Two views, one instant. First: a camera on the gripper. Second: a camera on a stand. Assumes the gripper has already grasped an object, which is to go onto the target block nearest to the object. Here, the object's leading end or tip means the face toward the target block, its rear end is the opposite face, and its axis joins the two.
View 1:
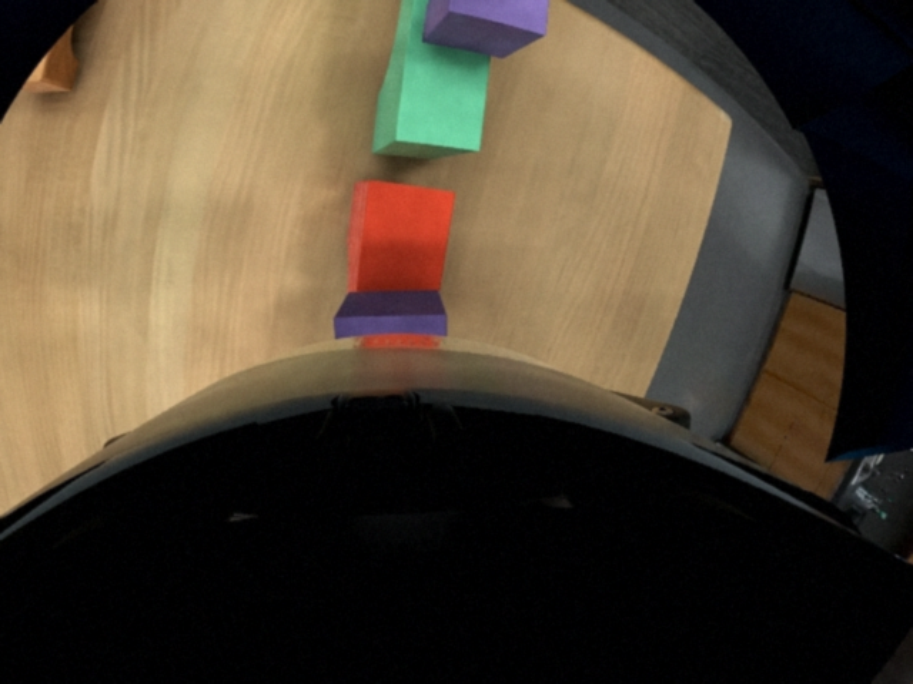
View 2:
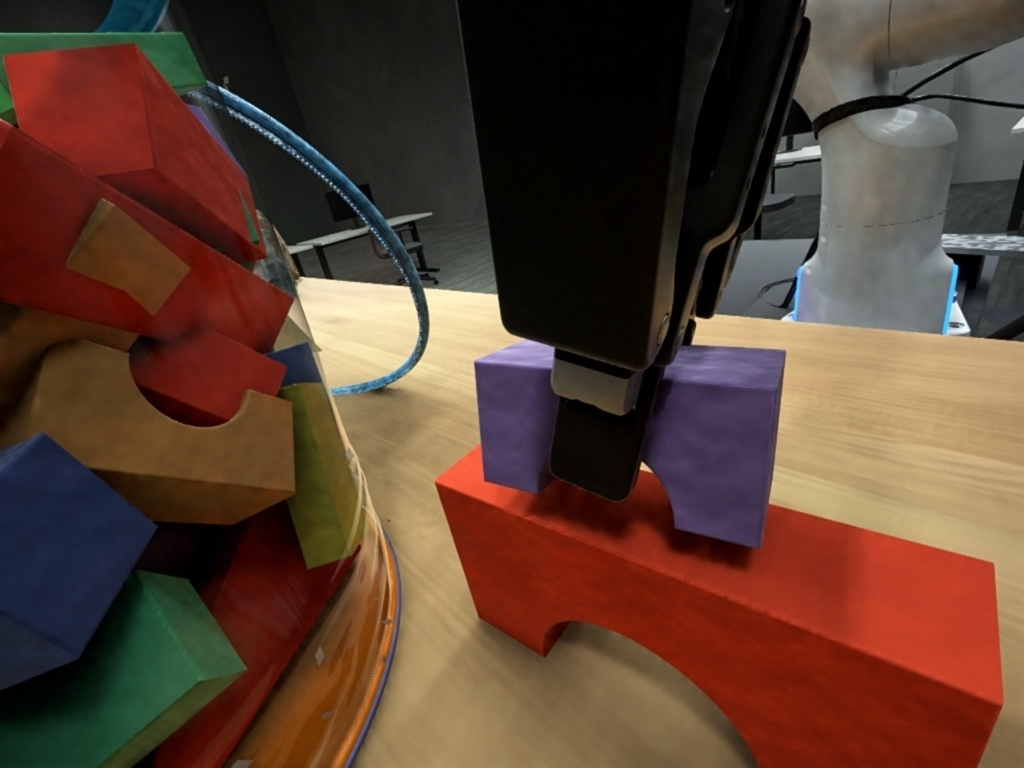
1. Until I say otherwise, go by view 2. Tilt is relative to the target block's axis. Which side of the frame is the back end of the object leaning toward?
Right

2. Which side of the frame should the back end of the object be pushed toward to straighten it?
Left

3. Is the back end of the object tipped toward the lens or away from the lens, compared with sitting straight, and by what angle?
Away from the lens, 10.1°

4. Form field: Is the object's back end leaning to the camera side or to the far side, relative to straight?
The back end leans 10.1° to the far side.

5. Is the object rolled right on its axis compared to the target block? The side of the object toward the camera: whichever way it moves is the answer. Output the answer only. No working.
yes

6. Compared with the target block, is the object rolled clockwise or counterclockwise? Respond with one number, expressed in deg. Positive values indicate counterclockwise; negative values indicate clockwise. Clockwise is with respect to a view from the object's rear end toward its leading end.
8.5

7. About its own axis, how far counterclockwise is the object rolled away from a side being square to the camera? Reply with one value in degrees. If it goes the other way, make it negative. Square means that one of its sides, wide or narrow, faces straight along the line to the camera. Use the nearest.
-18.4

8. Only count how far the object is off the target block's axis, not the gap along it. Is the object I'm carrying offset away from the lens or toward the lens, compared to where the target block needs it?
It's offset away from the lens.

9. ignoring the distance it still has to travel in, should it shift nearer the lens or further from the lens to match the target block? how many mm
nearer the lens, 2 mm

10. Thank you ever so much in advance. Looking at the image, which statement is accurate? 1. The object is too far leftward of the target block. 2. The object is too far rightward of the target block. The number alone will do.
1
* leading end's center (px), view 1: (396, 375)
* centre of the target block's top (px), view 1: (391, 355)
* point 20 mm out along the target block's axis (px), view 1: (399, 373)
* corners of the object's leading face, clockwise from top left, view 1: (347, 292), (438, 289), (439, 446), (360, 449)
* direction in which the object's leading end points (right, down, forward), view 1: [-0.11, -0.33, 0.94]
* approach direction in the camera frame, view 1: [-0.31, -0.35, 0.89]
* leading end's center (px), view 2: (623, 480)
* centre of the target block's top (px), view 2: (644, 511)
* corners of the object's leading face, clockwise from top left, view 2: (483, 482), (540, 437), (772, 478), (760, 550)
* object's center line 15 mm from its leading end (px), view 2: (624, 432)
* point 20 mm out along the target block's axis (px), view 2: (639, 455)
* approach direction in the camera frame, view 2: [0.19, 0.89, 0.42]
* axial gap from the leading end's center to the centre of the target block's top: 10 mm
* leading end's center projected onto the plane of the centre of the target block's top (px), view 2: (626, 508)
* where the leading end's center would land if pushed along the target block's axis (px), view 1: (391, 366)

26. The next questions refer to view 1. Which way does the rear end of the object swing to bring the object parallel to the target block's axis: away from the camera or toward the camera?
away

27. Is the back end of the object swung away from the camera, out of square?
No
